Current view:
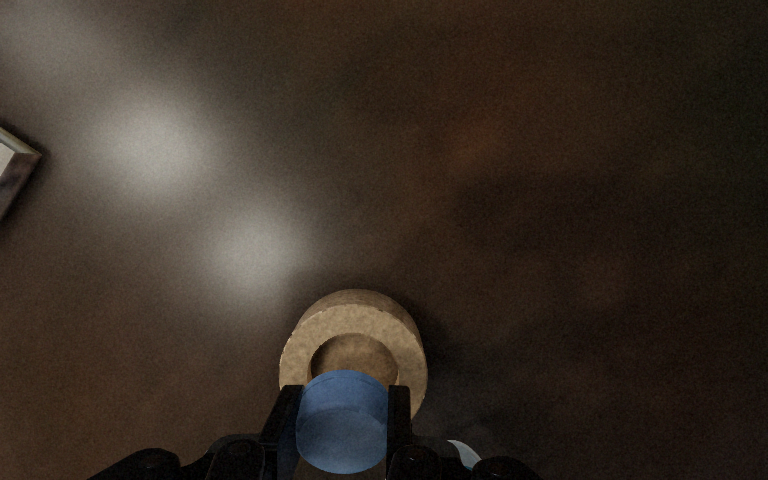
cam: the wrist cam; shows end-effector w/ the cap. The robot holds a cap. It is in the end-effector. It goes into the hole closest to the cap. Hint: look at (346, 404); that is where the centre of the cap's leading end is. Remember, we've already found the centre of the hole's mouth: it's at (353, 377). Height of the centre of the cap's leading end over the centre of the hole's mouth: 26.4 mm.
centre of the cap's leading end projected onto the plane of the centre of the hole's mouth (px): (351, 372)
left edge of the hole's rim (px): (307, 370)
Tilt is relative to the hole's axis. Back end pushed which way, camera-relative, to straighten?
Toward the camera.
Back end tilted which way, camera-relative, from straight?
Away from the camera.
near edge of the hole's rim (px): (359, 333)
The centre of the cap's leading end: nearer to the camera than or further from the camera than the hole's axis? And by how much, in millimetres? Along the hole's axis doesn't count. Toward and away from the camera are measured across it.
nearer, 1.9 mm
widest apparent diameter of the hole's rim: 92 px
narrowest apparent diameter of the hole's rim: 87 px
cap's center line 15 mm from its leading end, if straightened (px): (342, 428)
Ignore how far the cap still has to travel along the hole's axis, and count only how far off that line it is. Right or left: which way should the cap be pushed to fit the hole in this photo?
It should be pushed to the right.
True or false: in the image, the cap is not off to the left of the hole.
False
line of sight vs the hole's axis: 24°
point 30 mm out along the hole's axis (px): (347, 415)
